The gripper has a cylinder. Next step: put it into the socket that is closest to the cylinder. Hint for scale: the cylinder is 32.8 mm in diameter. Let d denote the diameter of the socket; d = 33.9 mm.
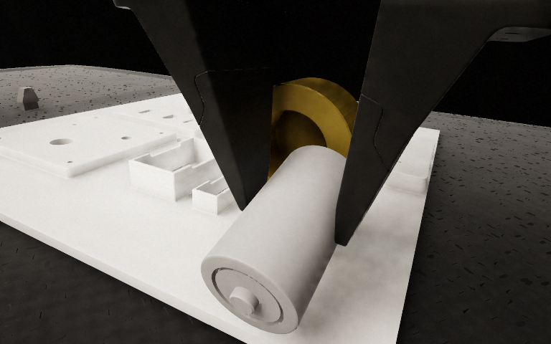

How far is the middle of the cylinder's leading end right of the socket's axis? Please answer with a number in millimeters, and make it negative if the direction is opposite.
16.6
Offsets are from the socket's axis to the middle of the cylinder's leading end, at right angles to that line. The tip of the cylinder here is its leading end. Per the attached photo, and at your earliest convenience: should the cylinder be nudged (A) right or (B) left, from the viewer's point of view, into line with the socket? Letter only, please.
B
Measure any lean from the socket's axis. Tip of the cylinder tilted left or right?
Right
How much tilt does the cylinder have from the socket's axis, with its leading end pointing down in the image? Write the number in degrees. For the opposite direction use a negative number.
-16
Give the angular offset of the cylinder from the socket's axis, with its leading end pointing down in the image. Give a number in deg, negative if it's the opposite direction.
-16
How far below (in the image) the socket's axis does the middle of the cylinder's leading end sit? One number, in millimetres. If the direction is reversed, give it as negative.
8.7
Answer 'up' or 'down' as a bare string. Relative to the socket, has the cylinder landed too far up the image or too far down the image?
down
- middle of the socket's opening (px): [289, 150]
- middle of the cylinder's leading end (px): [322, 179]
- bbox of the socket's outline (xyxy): [254, 110, 327, 187]
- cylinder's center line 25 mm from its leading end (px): [295, 220]
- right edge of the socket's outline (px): [327, 156]
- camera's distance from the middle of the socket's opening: 14.4 cm
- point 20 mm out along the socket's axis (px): [267, 164]
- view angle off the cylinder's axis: 43°
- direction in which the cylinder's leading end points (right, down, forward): [0.47, -0.56, 0.68]
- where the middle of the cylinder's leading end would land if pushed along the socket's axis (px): [325, 175]
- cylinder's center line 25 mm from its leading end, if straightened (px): [297, 204]
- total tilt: 16°
